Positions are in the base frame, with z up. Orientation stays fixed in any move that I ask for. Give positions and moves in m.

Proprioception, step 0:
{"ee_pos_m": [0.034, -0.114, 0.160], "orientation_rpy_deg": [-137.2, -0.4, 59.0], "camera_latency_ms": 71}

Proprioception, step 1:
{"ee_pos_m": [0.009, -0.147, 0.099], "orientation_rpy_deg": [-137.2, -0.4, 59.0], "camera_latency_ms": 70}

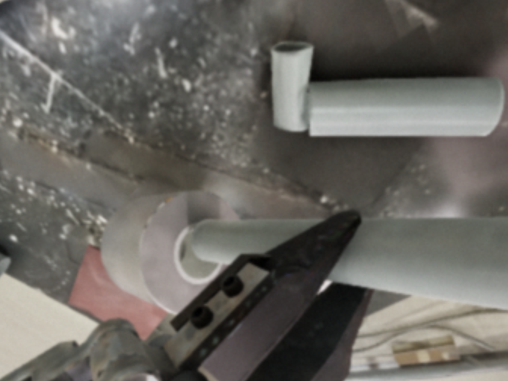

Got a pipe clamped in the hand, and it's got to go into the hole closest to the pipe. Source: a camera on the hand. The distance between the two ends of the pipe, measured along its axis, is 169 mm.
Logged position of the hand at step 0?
[0.034, -0.114, 0.160]
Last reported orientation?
[-137.2, -0.4, 59.0]
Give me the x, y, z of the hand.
[0.009, -0.147, 0.099]
